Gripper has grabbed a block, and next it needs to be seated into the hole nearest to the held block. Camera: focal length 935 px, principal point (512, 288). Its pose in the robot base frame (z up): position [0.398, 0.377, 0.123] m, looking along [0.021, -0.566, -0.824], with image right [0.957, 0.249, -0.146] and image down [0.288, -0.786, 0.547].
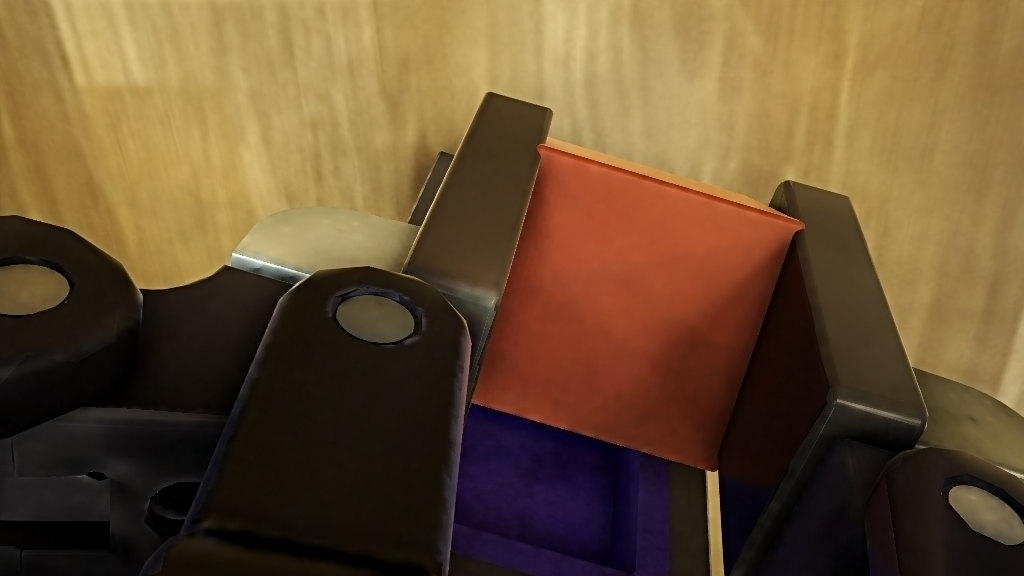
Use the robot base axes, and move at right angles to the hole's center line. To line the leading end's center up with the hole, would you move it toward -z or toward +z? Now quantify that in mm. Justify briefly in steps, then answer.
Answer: Move to the right ≈ -5.8 mm, along [0.99, 0.00, 0.13]
Move away from the viewer ≈ 0.2 mm, along [0.13, 0.00, -0.99]
z: -5.8 × 0.13 + 0.2 × -0.99 = -1.0 mm
Answer: -z, 1.0 mm
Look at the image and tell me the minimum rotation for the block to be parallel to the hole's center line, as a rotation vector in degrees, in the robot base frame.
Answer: [23, 0, 0]
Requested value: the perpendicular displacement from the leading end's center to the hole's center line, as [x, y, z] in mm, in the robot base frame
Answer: [-5.7, 0.0, -0.9]
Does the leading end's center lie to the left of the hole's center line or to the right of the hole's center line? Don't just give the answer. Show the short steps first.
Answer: Leading end at (584, 397), hole at (513, 433)
Gap along the axis ≈ 8.9 mm
Pushed straight in, it lands at (561, 453)
Its miss has a component of 51.2 px to the right
Scale that way ≈ 8.82 px/mm
Offset = 51.2 / 8.82 = 5.8 mm
Answer: right
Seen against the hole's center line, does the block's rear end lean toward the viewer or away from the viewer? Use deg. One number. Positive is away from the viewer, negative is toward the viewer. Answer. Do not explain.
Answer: 23
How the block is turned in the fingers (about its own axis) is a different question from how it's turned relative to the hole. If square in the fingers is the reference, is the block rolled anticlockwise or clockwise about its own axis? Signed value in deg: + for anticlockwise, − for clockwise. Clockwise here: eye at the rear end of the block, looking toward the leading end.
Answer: 1
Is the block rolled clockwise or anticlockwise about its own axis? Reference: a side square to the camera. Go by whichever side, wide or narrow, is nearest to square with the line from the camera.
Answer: anticlockwise
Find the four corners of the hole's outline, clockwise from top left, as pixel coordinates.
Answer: (416, 320), (642, 386), (635, 575), (350, 493)
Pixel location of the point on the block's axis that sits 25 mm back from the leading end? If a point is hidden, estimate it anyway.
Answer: (655, 174)
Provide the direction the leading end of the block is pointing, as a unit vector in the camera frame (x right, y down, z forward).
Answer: [-0.28, 0.94, 0.20]
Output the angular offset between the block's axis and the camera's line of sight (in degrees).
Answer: 74 deg
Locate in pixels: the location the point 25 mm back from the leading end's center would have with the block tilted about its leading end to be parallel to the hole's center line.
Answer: (662, 203)
